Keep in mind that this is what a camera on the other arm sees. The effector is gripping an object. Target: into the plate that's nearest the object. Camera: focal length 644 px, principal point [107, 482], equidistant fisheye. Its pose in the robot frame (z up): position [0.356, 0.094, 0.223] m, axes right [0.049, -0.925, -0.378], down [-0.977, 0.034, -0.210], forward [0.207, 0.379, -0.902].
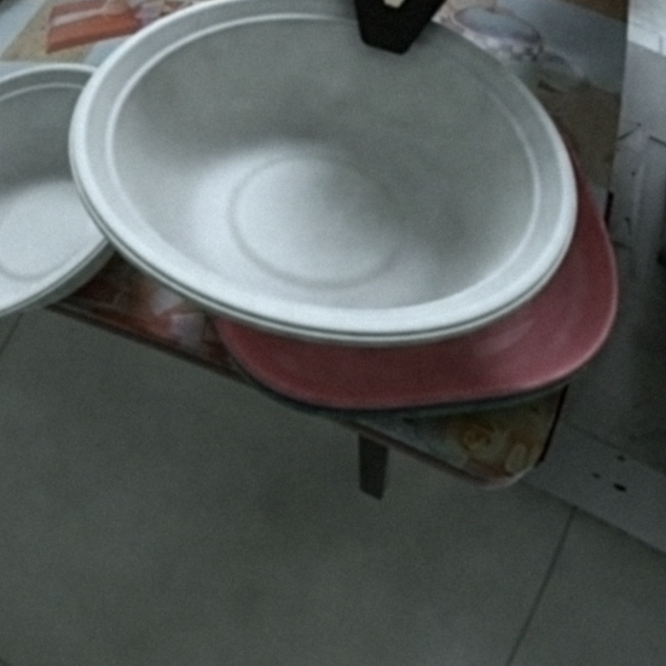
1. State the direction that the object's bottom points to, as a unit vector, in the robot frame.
[-0.08, 0.19, -0.98]

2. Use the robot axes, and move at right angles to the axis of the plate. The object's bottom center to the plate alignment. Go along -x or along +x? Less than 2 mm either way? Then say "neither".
+x

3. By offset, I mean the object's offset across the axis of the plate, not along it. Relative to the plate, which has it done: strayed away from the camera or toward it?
toward

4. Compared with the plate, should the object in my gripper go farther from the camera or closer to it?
It should go farther from the camera.

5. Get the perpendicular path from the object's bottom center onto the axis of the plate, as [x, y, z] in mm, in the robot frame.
[14.1, -28.6, 0.0]

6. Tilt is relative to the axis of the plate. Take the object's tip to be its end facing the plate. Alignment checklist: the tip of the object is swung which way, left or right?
left

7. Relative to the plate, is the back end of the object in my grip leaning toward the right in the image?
Yes

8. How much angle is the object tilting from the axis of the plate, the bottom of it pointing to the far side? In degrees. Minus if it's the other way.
-5.2

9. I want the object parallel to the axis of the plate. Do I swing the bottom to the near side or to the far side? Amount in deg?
5.2° to the far side

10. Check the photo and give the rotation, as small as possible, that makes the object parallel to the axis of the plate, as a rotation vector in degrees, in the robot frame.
[-11, -4, 0]
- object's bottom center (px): [319, 216]
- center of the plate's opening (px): [401, 202]
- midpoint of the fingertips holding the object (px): [379, 50]
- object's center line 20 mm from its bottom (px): [324, 172]
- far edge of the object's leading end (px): [313, 133]
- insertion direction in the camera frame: [0.38, 0.21, 0.90]
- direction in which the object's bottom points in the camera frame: [0.19, 0.29, 0.94]
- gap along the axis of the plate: 15.5 mm
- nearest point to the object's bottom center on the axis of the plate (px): [401, 174]
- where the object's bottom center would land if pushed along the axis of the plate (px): [323, 242]
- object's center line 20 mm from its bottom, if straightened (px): [312, 177]
